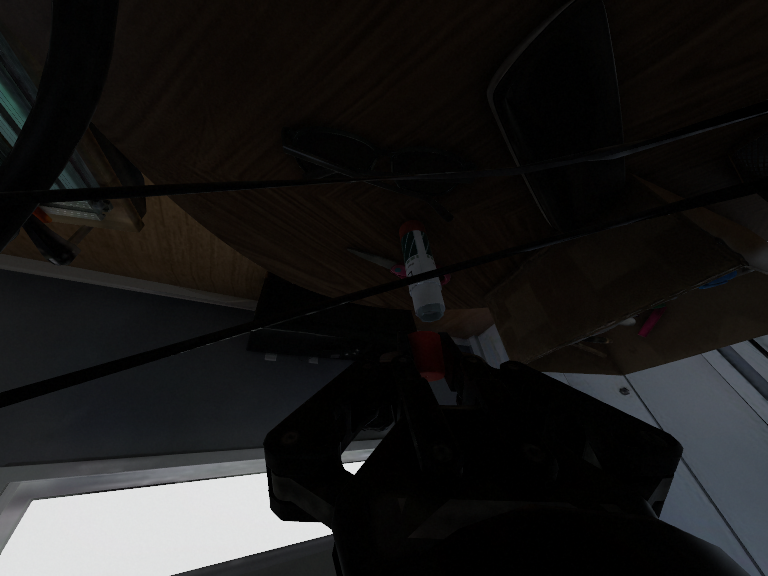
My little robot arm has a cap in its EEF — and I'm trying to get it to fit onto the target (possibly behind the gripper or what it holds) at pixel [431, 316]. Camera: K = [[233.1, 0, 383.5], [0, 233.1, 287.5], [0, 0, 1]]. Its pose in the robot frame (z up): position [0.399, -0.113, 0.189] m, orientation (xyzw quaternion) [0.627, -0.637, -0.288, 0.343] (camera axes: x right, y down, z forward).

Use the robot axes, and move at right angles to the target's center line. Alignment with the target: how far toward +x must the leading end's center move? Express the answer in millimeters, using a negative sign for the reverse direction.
-1
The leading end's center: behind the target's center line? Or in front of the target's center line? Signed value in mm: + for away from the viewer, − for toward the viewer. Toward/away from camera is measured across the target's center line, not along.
-3
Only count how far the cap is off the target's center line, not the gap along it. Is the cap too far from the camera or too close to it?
Too close to the camera, by 3 mm.
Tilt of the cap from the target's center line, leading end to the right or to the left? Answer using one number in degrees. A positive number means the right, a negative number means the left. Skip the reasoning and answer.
4
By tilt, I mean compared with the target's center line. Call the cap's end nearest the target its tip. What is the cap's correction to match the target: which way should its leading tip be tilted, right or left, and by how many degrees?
Left, 4 degrees
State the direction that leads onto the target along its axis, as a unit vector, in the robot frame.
[0.00, 0.00, -1.00]
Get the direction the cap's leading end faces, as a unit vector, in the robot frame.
[0.01, -0.07, -1.00]
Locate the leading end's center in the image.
[421, 338]
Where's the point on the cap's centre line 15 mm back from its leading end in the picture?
[424, 359]
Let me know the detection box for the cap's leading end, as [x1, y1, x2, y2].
[403, 330, 440, 346]
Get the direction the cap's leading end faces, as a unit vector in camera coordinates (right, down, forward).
[0.00, -0.81, 0.59]
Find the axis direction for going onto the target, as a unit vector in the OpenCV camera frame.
[-0.08, -0.80, 0.60]
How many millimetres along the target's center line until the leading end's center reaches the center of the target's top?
18 mm
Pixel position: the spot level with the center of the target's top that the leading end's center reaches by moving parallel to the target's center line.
[417, 316]
